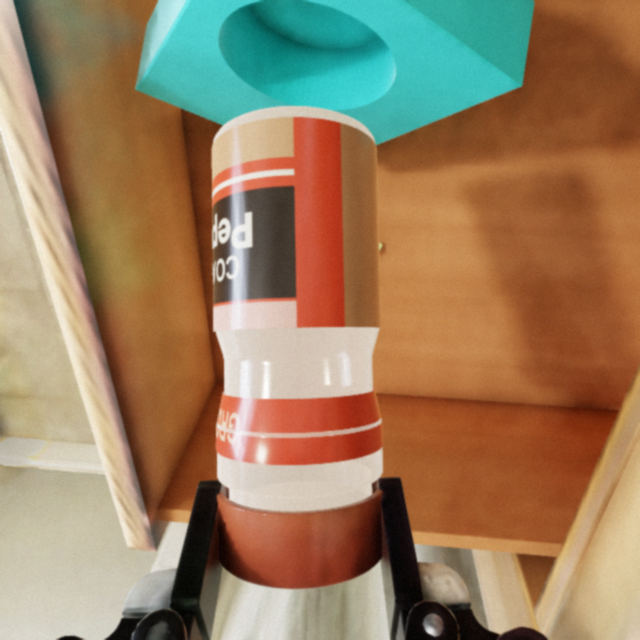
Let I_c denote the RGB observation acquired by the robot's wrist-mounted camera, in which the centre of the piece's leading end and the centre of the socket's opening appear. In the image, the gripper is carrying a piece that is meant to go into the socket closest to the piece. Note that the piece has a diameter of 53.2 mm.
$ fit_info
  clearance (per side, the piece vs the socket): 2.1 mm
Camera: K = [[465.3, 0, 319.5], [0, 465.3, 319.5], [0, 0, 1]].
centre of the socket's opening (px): (307,64)
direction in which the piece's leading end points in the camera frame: [-0.02, -1.00, 0.05]
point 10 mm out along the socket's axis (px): (302,94)
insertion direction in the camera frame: [0.16, -0.99, 0.04]
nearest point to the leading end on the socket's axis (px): (295,138)
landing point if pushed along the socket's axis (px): (306,68)

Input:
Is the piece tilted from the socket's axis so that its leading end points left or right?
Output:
left

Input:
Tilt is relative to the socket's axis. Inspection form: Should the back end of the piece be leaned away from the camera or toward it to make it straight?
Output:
The back end should be leaned 2° away from the camera.

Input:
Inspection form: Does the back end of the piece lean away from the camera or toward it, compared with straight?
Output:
The back end leans 2° toward the camera.

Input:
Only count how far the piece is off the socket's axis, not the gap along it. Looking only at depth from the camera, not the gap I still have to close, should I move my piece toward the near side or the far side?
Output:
Toward the near side.

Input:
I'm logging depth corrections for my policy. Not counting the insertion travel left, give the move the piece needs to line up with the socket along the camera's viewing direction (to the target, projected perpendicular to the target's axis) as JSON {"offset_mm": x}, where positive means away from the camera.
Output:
{"offset_mm": -2.4}
